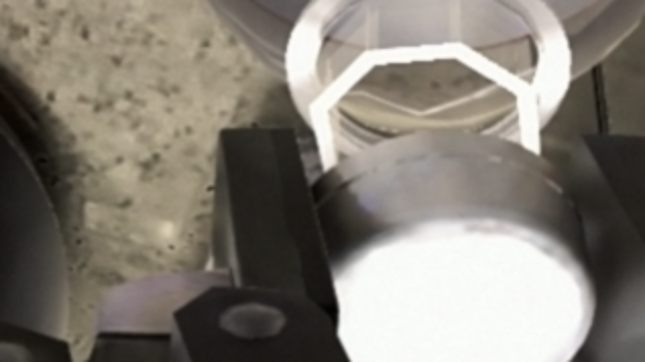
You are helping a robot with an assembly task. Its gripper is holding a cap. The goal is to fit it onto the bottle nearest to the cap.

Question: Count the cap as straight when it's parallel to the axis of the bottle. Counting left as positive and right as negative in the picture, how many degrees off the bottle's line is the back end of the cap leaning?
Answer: -7.9°

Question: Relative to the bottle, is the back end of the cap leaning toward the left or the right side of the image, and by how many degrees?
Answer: Toward the right side, 7.9 degrees

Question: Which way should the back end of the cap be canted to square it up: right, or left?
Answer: It should be canted left.

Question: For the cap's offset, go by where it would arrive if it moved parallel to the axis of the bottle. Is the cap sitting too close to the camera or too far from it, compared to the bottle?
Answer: Too far
